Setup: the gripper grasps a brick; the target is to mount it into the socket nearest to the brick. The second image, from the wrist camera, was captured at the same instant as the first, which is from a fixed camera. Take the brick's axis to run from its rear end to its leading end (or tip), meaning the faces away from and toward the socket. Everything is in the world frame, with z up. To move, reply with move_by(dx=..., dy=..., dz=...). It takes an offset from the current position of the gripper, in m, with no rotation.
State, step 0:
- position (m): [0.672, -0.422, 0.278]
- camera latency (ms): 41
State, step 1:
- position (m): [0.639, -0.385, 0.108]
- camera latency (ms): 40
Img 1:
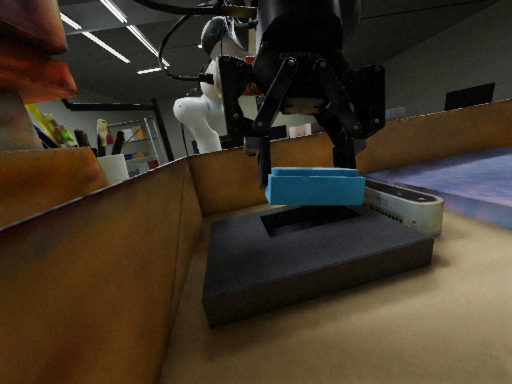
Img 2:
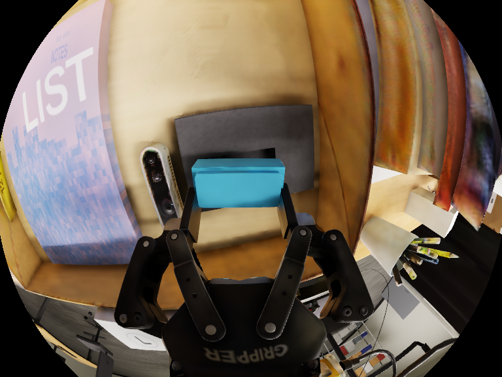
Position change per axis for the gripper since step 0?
[-0.033, 0.037, -0.170]
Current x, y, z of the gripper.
[0.639, -0.385, 0.108]
